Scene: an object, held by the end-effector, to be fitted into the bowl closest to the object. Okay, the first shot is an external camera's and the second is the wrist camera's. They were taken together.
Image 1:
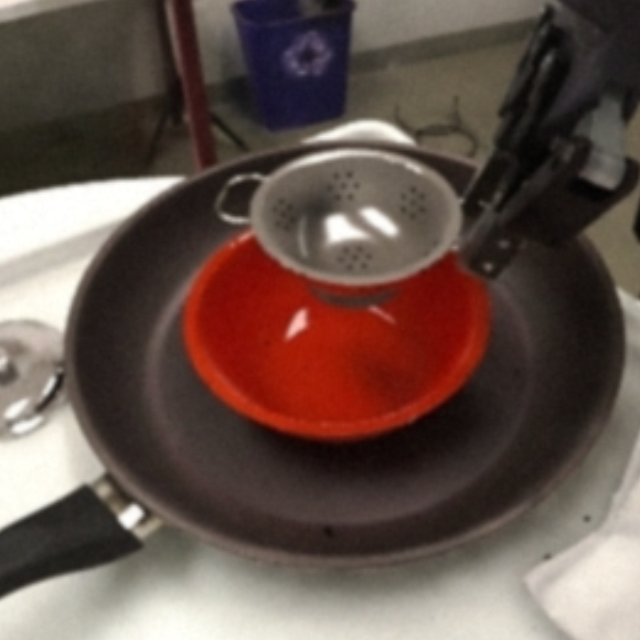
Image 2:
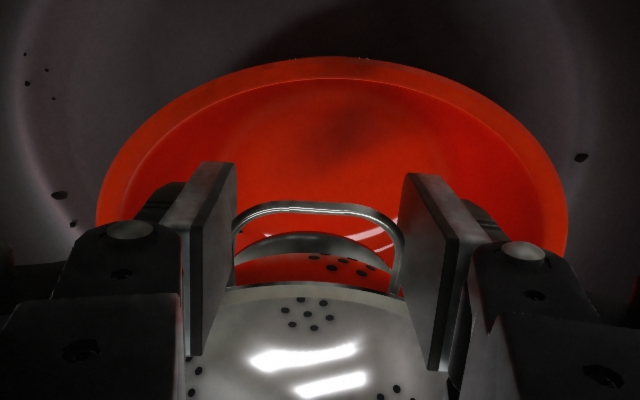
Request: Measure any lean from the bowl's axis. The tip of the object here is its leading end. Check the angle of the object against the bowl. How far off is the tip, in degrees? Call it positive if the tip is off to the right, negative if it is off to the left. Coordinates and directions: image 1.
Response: -1.9°
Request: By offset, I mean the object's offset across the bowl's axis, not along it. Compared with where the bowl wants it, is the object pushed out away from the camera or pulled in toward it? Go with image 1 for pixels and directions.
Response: Pushed out
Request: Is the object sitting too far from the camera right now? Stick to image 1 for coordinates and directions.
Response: Yes
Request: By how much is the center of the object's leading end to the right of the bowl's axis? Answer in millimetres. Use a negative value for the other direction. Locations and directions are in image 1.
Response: 10.1
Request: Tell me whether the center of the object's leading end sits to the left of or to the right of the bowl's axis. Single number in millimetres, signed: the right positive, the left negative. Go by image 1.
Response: 10.1
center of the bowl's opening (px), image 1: [336, 302]
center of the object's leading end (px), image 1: [354, 267]
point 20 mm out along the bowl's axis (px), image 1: [335, 275]
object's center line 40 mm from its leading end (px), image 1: [355, 207]
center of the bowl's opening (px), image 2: [330, 269]
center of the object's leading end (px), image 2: [308, 296]
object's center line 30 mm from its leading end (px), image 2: [305, 380]
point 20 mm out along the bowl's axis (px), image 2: [330, 315]
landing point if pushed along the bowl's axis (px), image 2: [309, 251]
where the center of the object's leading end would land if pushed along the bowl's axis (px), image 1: [355, 293]
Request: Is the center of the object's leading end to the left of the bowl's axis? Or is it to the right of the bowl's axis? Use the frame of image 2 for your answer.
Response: left
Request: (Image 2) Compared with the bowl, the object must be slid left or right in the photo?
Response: Right
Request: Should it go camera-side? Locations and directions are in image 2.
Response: No.
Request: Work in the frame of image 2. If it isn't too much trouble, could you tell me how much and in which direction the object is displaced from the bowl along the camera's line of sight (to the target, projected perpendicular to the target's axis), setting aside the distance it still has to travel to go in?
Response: 9.0 mm toward the camera
